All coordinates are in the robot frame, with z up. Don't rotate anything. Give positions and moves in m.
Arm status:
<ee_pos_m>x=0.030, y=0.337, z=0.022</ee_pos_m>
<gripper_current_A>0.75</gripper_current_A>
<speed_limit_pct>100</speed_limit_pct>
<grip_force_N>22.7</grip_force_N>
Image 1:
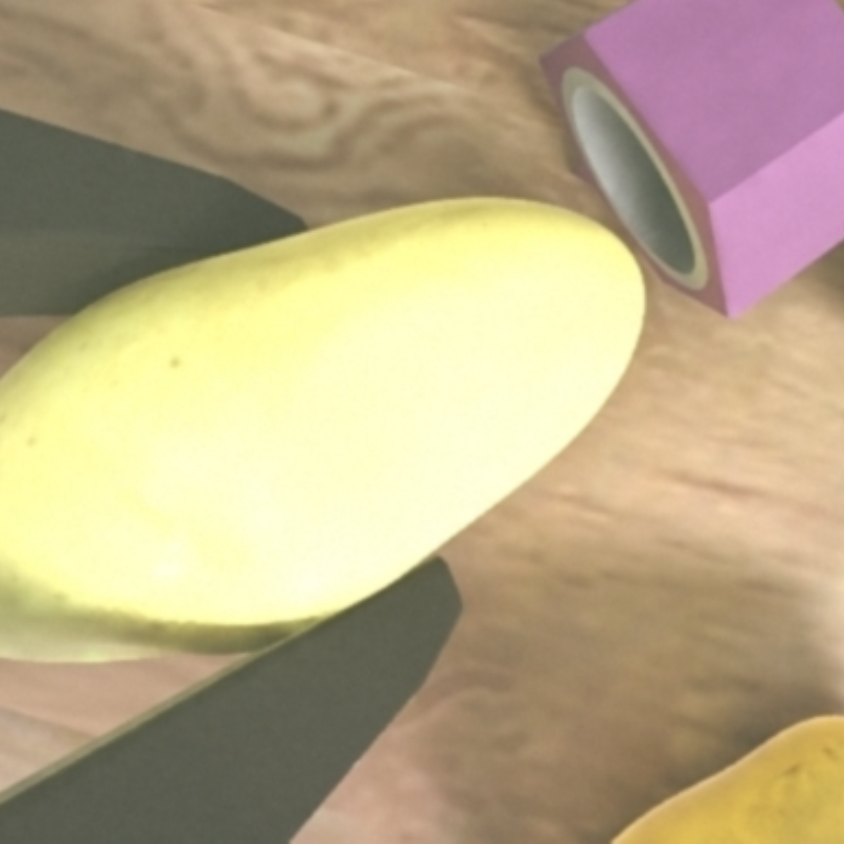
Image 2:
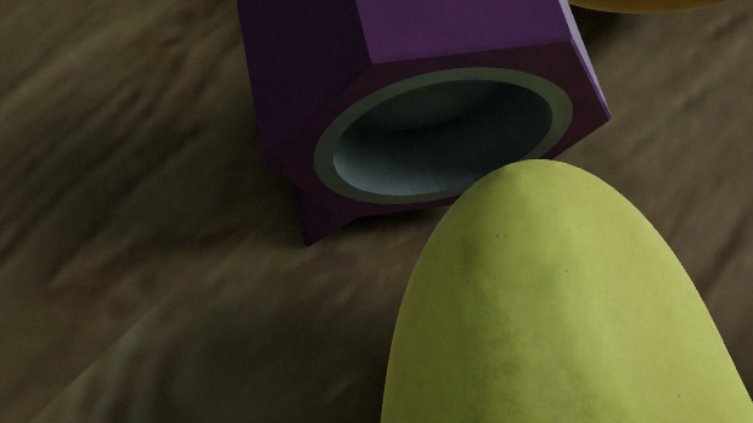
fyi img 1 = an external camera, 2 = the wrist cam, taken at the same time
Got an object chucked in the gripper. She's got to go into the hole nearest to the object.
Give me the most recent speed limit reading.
100%
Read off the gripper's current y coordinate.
0.337
